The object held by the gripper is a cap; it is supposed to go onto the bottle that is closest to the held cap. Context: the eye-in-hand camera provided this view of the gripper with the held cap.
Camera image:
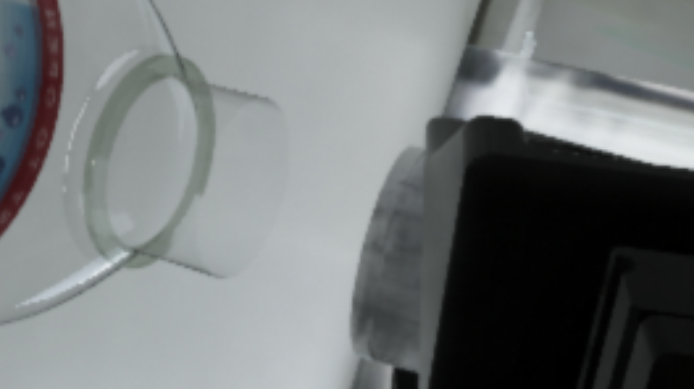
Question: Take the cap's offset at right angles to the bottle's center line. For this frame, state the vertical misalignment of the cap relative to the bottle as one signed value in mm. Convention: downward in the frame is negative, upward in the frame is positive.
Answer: -2.8 mm

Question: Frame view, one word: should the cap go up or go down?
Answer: up

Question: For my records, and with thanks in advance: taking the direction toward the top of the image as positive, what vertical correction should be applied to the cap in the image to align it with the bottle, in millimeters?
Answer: +2.8 mm

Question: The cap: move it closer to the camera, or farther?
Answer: Closer

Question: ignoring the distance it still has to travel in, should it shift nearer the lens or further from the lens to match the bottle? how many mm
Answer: nearer the lens, 5.8 mm

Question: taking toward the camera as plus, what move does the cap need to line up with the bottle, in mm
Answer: +5.8 mm

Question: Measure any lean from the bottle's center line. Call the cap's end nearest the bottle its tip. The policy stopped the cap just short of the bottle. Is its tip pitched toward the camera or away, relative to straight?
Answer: Its tip is pitched toward the camera.

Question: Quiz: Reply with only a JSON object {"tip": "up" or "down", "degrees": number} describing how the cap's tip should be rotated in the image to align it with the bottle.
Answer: {"tip": "up", "degrees": 2}

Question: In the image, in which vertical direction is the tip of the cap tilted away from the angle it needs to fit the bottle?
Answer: Down

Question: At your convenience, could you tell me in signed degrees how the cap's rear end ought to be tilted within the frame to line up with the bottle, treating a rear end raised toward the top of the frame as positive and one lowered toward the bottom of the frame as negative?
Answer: -2°
